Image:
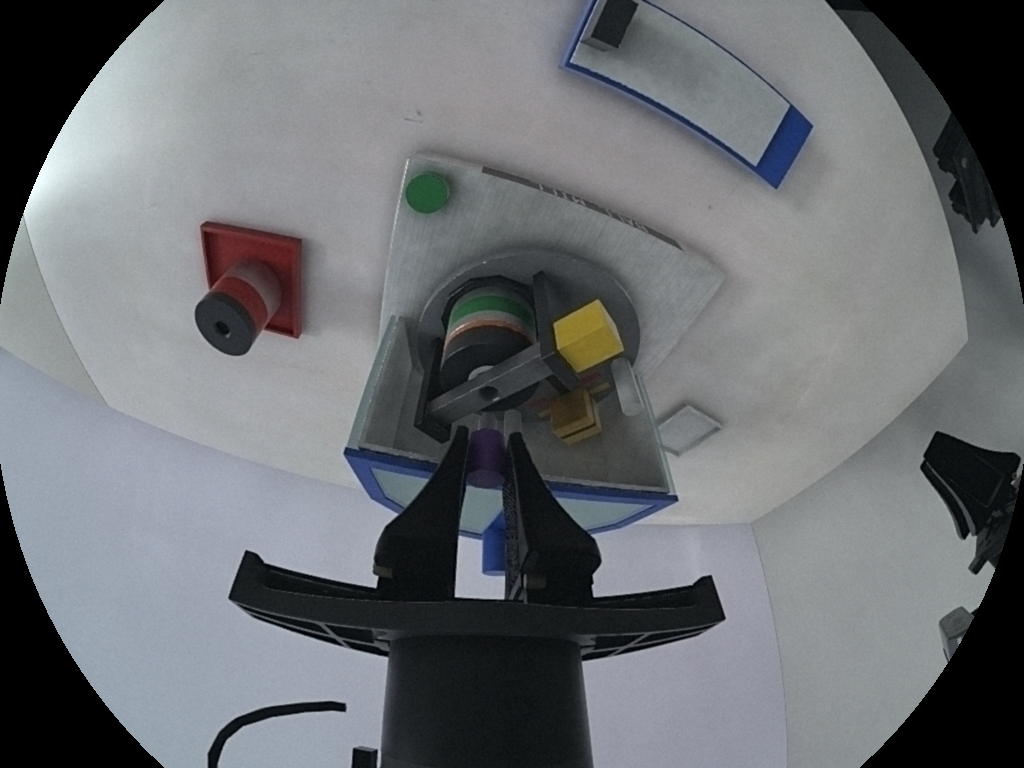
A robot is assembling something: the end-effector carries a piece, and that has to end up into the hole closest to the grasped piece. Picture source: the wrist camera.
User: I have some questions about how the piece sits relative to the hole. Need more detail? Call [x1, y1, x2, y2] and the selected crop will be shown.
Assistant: [440, 330, 570, 460]
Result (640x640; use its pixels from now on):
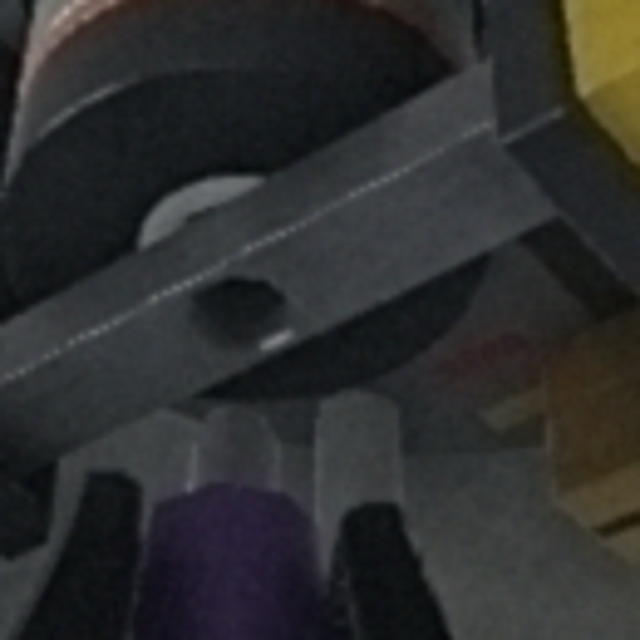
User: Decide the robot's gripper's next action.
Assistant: Tilt the piece's back end 3° away from the camera, pivoting on its leading end. Move the piece 4.3 mm towards the camera. Then slide it straight in.
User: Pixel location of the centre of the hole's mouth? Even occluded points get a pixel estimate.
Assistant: [242, 315]
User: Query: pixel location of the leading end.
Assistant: [236, 422]
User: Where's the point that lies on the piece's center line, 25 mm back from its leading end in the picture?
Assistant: [227, 633]
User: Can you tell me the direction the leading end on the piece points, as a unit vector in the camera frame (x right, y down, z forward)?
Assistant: [-0.01, -0.70, 0.71]
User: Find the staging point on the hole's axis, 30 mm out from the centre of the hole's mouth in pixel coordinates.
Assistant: [232, 568]
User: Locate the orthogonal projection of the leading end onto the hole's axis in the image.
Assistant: [238, 396]
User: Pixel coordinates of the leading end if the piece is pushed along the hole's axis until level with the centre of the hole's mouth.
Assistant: [239, 342]
